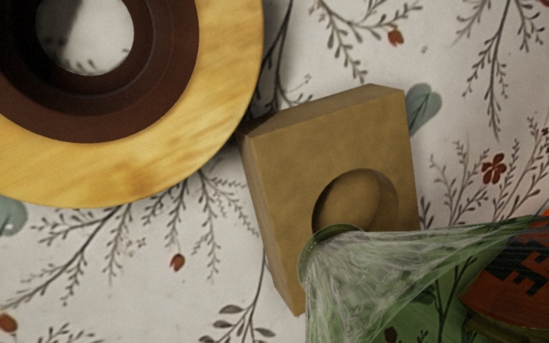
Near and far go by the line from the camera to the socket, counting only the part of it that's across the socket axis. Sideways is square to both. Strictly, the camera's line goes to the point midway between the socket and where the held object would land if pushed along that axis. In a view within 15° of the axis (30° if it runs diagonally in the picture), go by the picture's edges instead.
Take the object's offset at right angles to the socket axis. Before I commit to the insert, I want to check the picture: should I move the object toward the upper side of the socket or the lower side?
Move it toward the upper side in the picture.

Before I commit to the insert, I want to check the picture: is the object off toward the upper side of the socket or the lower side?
It's off toward the lower side in the picture.

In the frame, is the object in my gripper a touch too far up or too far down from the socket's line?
down
